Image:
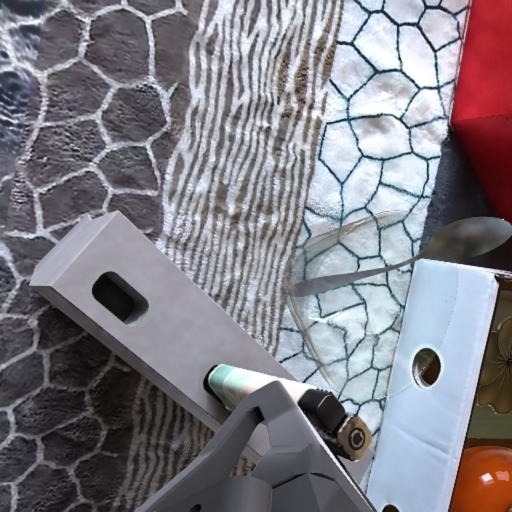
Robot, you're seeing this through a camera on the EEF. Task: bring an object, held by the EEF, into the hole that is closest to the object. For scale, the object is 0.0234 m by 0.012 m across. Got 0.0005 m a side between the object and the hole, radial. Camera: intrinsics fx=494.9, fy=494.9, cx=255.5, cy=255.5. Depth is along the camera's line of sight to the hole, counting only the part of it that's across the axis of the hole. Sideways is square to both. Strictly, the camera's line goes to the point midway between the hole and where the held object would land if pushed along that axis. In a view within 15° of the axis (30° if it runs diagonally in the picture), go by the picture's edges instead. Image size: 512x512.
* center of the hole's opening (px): (225, 388)
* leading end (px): (229, 388)
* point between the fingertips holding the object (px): (284, 416)
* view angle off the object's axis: 27.7 degrees
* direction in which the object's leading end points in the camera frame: [-0.49, 0.09, 0.87]
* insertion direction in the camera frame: [-0.57, 0.04, 0.82]
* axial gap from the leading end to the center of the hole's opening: 2 mm
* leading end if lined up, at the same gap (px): (228, 389)
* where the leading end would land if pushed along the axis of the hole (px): (226, 387)

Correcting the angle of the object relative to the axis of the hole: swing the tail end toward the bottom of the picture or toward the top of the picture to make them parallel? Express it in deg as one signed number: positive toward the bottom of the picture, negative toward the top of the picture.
+0.2

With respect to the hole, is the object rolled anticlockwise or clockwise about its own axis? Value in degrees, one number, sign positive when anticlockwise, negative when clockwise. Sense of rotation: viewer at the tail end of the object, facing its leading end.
-8.8

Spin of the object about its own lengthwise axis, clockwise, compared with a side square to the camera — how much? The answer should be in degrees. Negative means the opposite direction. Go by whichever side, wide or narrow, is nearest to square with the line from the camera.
+27.3

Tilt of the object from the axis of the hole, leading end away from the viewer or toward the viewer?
away

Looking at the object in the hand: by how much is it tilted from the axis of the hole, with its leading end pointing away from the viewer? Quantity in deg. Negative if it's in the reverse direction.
+5.8
